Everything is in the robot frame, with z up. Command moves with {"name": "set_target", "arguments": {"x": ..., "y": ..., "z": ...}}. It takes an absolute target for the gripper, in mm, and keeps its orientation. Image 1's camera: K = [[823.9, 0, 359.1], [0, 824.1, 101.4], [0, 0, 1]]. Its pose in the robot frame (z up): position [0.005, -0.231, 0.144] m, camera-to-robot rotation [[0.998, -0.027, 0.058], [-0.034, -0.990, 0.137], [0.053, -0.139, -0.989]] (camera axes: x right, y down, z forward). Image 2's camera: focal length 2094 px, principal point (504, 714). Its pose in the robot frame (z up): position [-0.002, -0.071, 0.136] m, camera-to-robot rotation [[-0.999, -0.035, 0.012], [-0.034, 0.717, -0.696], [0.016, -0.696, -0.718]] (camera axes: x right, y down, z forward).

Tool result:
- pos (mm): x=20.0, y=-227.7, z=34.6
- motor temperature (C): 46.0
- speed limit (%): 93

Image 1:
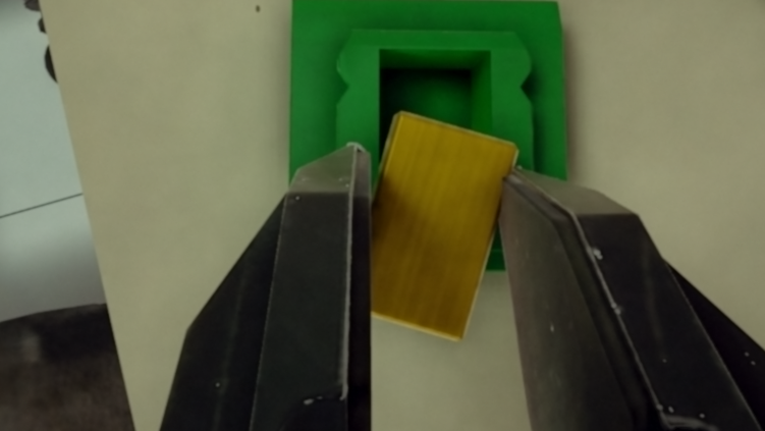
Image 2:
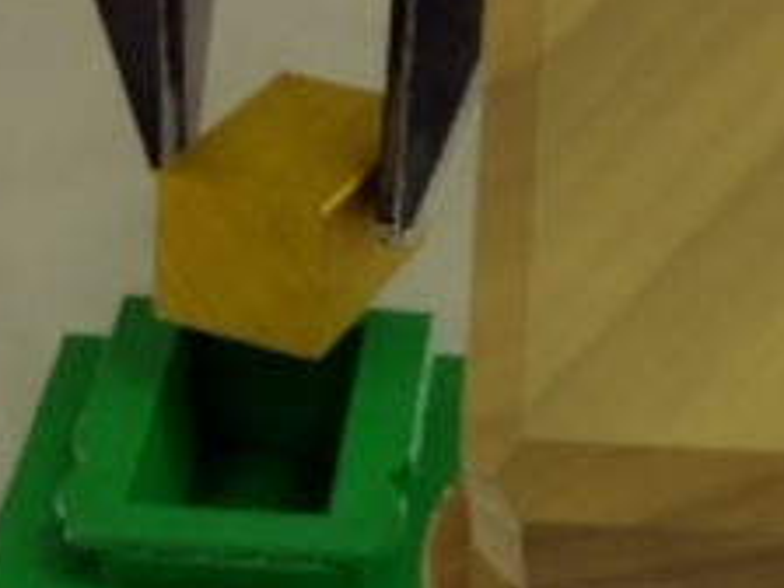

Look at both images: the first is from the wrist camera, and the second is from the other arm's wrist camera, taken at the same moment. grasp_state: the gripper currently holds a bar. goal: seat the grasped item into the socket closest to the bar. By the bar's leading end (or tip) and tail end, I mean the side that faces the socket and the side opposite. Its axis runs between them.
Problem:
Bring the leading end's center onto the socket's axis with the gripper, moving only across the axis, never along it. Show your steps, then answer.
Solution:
Now at x=20.0, y=-227.7, z=34.6
Move by x=3.1, y=11.3, z=0.0
x: 20.0 + 3.1 = 23.1
y: -227.7 + 11.3 = -216.4
z: 34.6 + 0.0 = 34.6
Answer: {"name": "set_target", "arguments": {"x": 23.1, "y": -216.4, "z": 34.6}}
